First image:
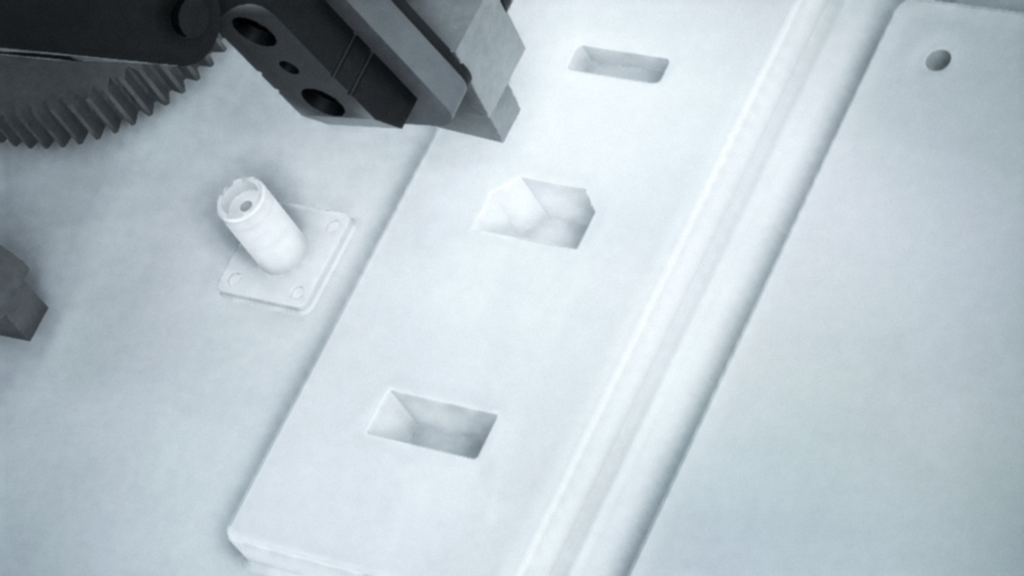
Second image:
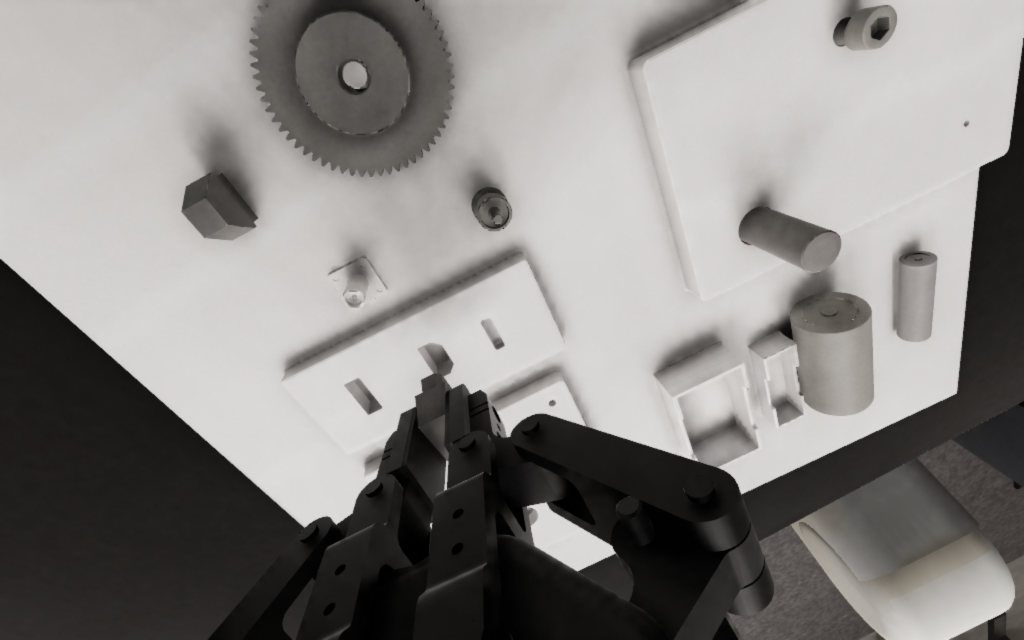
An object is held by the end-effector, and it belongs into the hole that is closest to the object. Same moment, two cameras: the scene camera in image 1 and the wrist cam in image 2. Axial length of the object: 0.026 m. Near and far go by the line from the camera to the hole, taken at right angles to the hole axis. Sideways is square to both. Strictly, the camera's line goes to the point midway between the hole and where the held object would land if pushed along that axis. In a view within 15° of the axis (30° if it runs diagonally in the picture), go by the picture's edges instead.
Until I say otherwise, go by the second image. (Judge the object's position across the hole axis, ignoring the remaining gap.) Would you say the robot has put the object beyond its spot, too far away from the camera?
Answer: No
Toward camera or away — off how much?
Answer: 1.7 mm toward the camera.
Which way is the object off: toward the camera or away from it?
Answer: Toward the camera, 1.7 mm.
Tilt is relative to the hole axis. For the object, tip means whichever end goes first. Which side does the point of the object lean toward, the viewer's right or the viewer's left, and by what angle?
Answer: The viewer's left, 3°
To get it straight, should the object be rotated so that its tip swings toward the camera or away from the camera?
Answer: Away from the camera
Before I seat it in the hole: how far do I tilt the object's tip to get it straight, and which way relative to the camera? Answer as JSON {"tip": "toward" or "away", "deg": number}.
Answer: {"tip": "away", "deg": 6}
